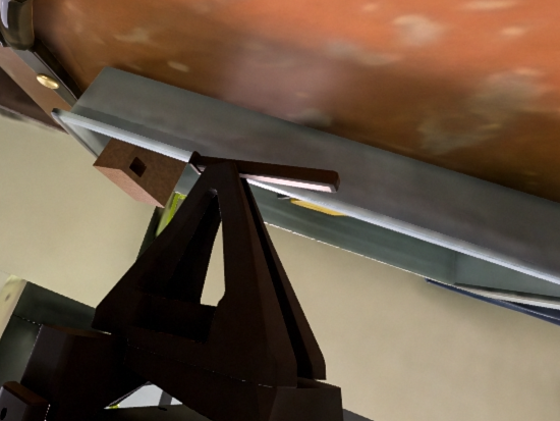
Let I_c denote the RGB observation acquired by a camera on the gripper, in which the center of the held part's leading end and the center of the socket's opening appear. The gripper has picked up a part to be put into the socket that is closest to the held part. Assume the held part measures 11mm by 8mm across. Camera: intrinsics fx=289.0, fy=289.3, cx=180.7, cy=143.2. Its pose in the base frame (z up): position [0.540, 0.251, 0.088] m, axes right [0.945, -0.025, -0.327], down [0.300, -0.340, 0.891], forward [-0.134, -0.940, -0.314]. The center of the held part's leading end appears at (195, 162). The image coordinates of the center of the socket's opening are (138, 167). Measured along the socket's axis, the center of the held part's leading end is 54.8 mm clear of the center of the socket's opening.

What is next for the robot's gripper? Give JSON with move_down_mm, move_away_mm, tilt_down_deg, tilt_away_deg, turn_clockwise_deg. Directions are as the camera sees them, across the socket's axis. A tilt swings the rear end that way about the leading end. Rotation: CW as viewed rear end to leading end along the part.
{"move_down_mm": 6.4, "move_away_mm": 7.0, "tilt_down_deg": -2, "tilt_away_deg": 2, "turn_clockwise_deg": 1}

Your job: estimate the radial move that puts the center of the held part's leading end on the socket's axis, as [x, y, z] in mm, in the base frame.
[5.4, -6.8, 3.7]

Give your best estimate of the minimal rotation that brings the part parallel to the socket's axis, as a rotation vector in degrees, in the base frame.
[-2, 2, -1]

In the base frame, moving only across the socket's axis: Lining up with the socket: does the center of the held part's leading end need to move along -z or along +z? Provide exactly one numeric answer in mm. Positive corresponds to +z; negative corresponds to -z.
4
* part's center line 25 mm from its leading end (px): (235, 168)
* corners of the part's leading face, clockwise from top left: (193, 150), (203, 162), (197, 174), (186, 162)
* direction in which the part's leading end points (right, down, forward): [-0.70, -0.06, 0.71]
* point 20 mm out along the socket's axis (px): (158, 169)
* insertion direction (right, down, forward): [-0.73, -0.03, 0.68]
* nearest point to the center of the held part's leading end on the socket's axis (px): (202, 175)
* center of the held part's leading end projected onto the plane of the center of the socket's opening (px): (131, 156)
